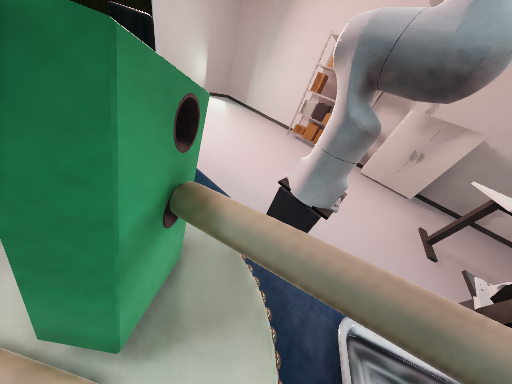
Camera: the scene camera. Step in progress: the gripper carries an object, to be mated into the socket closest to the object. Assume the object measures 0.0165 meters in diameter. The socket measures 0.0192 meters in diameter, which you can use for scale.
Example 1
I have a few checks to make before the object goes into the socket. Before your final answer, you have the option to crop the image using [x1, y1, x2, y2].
[150, 110, 290, 250]
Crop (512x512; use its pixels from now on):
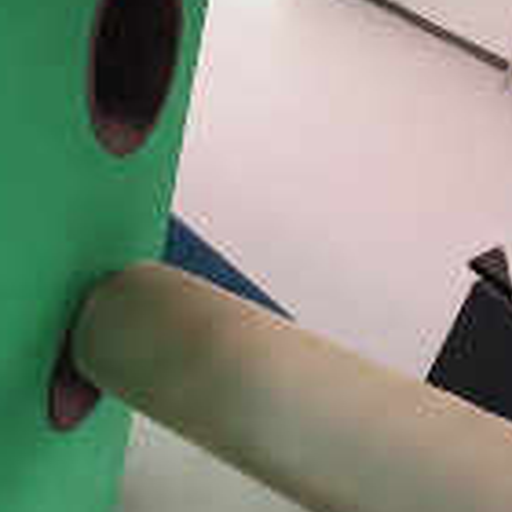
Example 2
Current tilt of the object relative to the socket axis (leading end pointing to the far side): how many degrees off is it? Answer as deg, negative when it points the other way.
+23
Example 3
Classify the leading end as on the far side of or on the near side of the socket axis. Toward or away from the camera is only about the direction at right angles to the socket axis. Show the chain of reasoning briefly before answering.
Leading end at (119, 316), socket at (97, 349)
Gap along the axis ≈ 2.9 mm
Pushed straight in, it lands at (95, 309)
Its miss has a component of 16.1 px to the near side
Scale that way ≈ 2.99 px/mm
Offset = 16.1 / 2.99 = 5.4 mm
So: near side
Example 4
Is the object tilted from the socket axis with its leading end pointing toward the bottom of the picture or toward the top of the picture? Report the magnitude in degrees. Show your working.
Leading end at (119, 316)
30 mm back along its center line: (327, 424)
If it were straight, that would be at (355, 385)
The difference has a component of 44.8 px toward the bottom of the picture
At about 8.81 px/mm, that's 44.8 / 8.81 = 5.1 mm
Its rear end leans asin(5.1 / 30) = 10° that way, so its leading end points toward the top of the picture
So: up, 10°
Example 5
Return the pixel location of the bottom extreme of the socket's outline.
(68, 422)
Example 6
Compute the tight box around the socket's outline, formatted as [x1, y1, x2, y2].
[53, 278, 131, 422]
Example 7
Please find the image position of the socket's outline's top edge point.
(124, 279)
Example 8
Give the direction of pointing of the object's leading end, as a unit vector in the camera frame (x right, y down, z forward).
[-0.87, -0.37, 0.32]
